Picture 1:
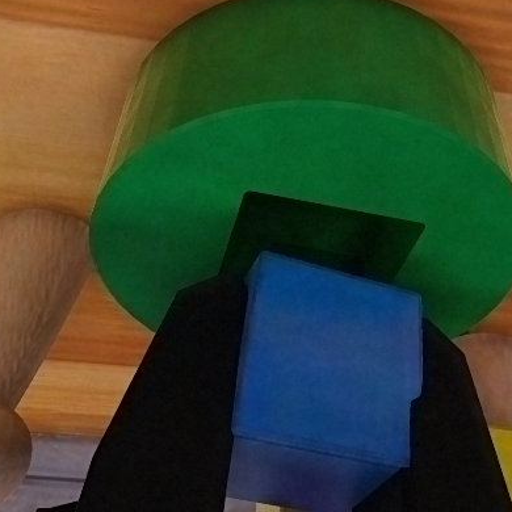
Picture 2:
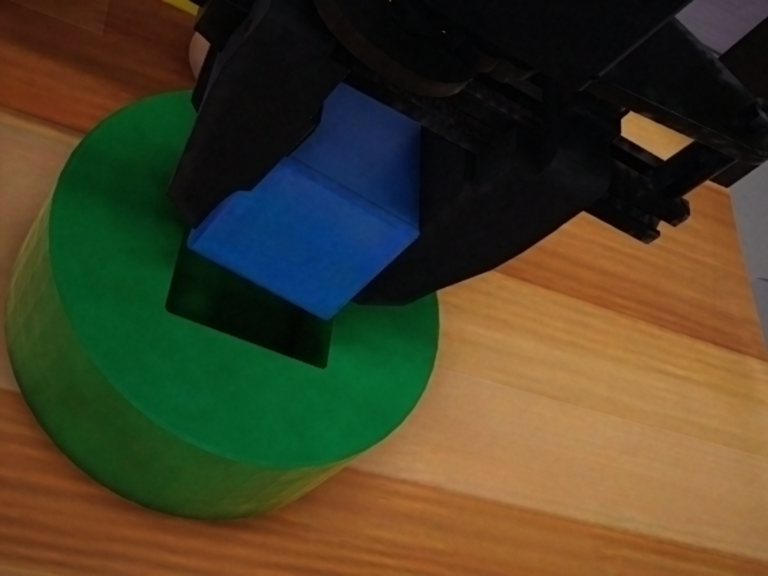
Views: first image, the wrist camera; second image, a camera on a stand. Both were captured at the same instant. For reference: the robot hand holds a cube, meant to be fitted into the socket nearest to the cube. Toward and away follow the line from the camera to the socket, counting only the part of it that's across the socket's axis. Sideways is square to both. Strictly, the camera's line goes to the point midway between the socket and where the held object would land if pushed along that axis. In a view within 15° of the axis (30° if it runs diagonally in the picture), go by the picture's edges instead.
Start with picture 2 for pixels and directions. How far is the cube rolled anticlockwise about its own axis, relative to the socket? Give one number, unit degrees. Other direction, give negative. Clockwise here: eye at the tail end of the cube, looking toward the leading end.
-5.6
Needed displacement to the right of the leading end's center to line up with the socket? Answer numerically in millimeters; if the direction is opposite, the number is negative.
3.1
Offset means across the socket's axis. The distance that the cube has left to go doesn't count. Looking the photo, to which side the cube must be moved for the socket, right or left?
Right
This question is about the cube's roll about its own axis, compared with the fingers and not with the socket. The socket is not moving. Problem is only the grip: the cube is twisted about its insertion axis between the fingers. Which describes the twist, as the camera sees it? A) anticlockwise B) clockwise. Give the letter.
B
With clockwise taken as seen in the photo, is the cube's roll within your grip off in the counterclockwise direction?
No
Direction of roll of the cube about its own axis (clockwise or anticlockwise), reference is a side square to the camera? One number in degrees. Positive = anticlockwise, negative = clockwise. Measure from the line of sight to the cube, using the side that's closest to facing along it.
18.9
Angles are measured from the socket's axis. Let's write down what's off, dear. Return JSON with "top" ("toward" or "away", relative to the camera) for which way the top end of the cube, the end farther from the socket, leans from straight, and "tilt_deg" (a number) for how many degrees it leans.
{"top": "away", "tilt_deg": 6.4}
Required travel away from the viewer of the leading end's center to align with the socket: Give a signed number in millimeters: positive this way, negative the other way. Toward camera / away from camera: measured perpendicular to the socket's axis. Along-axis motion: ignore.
-3.7
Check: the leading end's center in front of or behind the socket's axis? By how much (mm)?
3.7 mm behind
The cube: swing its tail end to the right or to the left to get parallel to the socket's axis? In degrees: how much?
0.8° left
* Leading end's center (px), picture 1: (311, 310)
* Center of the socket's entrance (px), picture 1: (311, 266)
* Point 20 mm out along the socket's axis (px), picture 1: (310, 369)
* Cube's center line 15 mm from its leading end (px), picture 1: (303, 392)
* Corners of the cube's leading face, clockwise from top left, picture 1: (262, 246), (423, 291), (351, 361), (211, 327)
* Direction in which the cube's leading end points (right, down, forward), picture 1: [0.06, -0.74, 0.67]
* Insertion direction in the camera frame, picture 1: [-0.02, -0.69, 0.73]
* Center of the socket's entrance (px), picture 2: (262, 264)
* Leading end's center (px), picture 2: (273, 225)
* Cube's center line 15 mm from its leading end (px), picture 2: (316, 178)
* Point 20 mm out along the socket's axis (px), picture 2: (311, 209)
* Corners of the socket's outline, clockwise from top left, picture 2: (201, 161), (347, 224), (326, 370), (164, 310)
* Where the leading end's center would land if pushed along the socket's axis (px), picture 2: (259, 241)
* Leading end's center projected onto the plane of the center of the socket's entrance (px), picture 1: (311, 282)
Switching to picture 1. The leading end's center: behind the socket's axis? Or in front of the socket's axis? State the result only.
Behind
